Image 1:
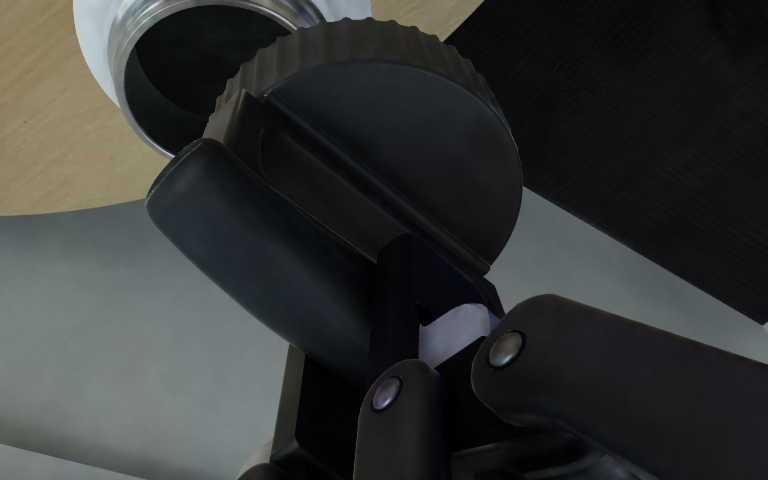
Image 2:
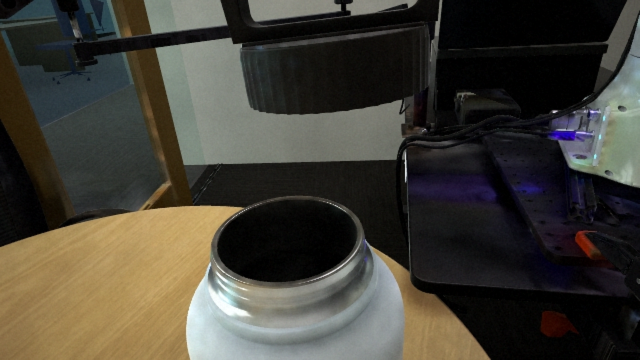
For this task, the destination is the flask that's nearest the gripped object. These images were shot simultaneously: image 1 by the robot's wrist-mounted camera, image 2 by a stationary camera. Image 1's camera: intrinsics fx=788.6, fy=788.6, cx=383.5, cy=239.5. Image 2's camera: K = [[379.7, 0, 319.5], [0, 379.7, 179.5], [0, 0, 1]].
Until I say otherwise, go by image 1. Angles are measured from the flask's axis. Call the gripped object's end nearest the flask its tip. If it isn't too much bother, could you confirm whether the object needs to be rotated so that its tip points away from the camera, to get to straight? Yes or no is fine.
No
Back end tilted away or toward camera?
toward
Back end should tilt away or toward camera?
away
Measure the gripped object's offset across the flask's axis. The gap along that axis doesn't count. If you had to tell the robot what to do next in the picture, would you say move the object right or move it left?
I'd say move it left.
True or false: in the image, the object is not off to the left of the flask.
True
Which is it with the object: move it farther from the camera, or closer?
Move it farther from the camera, 12 mm.
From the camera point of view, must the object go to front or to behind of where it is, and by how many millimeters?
To behind, 12 mm
